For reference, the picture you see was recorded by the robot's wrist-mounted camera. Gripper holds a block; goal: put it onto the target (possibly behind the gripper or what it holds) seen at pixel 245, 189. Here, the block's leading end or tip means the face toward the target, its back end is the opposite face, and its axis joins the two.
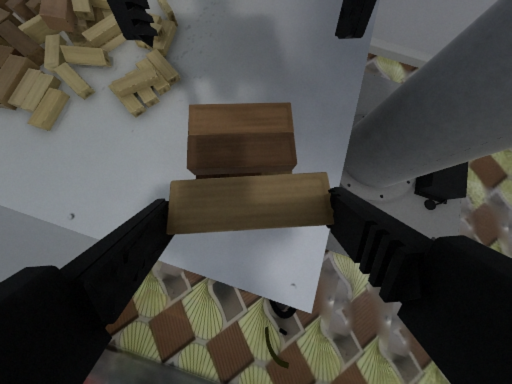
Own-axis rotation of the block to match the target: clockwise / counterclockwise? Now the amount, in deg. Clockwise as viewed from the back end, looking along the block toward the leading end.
clockwise, 1°
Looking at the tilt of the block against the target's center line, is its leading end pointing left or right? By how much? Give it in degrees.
right, 2°
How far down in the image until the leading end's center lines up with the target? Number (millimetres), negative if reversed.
-14.2
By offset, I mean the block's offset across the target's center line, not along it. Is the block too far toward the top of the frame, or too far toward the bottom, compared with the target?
Too far toward the bottom
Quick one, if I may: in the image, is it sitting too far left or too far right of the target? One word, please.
right
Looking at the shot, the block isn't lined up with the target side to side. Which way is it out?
Right
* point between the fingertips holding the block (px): [251, 209]
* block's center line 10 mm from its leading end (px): [251, 202]
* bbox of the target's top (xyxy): [227, 172, 262, 207]
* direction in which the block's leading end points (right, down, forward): [0.00, 0.26, 0.97]
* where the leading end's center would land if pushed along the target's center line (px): [251, 210]
